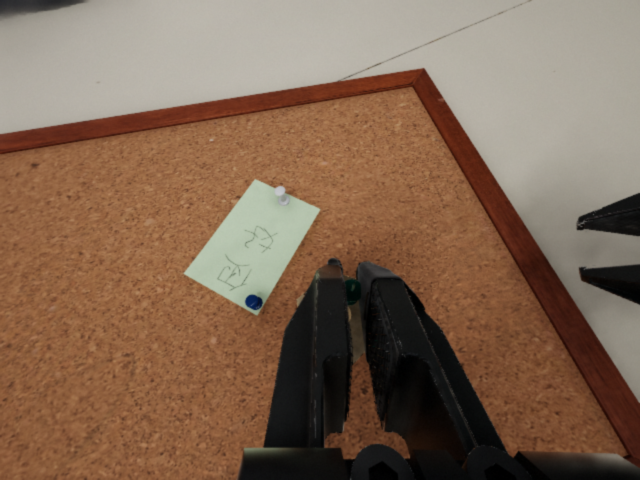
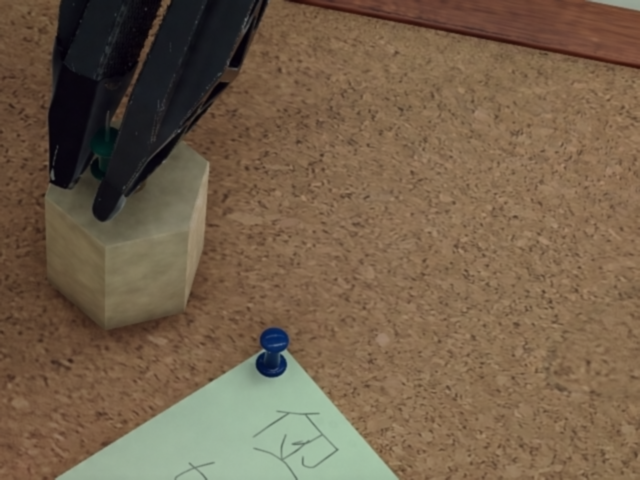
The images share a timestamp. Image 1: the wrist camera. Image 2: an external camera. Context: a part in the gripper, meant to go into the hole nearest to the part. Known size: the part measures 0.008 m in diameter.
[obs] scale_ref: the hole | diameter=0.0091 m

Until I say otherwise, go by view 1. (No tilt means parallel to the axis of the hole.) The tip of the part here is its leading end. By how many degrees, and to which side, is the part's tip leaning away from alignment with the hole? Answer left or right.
2 degrees, right
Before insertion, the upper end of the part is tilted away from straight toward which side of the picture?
Left
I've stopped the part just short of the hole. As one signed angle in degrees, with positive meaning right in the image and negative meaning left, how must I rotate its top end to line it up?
2°
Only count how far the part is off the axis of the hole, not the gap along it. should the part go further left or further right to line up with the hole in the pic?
further left
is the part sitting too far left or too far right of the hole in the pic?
too far right
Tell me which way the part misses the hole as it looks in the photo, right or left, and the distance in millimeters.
Right, 3 millimeters
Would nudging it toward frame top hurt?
Yes
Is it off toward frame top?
Yes
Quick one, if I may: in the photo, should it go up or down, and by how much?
Down, 6 mm
